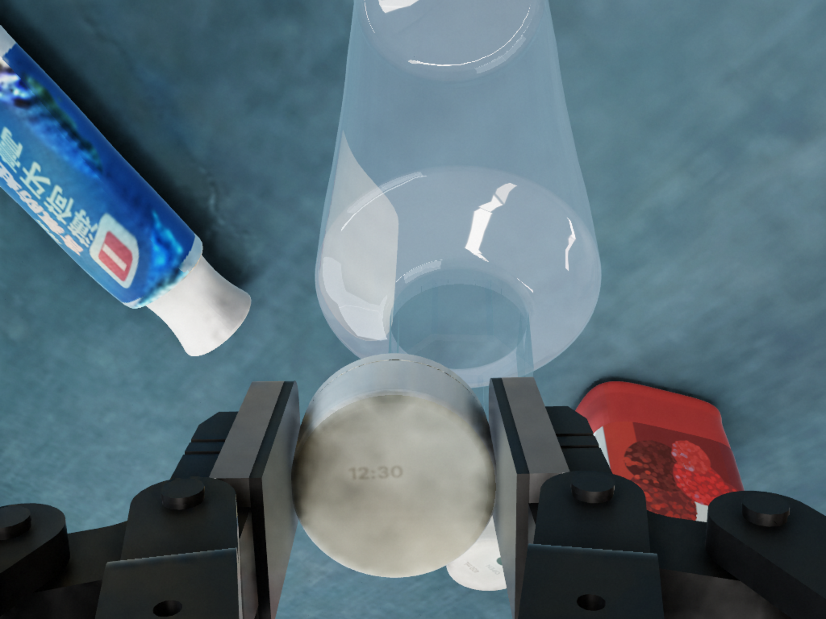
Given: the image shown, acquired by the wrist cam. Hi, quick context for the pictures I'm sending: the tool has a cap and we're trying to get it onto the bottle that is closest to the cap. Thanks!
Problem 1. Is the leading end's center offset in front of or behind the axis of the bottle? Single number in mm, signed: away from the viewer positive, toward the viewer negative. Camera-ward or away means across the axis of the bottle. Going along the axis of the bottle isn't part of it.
4
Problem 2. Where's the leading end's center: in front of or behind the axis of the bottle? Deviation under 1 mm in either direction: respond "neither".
Behind
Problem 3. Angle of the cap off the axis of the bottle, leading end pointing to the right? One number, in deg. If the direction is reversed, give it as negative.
-1
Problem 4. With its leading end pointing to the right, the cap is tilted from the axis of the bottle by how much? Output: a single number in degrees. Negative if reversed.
-1
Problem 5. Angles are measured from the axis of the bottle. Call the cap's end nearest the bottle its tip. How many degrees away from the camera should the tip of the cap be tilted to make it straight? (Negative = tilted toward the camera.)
-23°
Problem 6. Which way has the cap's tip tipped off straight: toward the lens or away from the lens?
Away from the lens, by 23°.
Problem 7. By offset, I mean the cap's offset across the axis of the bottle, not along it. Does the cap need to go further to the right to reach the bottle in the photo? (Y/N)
Y
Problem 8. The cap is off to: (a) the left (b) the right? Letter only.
a
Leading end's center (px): [395, 441]
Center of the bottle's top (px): [459, 387]
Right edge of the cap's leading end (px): [489, 442]
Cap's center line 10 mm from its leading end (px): [394, 468]
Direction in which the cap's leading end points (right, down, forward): [0.00, -0.30, 0.95]
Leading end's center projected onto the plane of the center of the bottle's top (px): [397, 400]
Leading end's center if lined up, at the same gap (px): [460, 428]
